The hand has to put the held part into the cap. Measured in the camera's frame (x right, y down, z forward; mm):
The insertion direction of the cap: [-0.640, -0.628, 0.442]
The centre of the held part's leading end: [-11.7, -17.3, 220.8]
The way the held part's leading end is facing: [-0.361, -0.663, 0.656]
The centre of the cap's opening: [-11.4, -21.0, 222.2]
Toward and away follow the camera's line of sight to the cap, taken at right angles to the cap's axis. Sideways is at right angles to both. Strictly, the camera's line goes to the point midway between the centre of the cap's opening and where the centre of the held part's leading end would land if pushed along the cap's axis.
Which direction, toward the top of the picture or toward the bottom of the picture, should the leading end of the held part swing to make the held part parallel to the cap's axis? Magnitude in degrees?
12° down
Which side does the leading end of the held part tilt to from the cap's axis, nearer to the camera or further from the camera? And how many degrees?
16° further
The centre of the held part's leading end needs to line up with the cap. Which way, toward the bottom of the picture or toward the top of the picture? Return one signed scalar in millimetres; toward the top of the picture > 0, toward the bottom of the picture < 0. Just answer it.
2.8
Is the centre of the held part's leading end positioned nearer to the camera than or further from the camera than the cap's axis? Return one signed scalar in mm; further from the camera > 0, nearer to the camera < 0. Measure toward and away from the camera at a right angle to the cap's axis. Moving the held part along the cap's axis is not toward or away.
-0.3
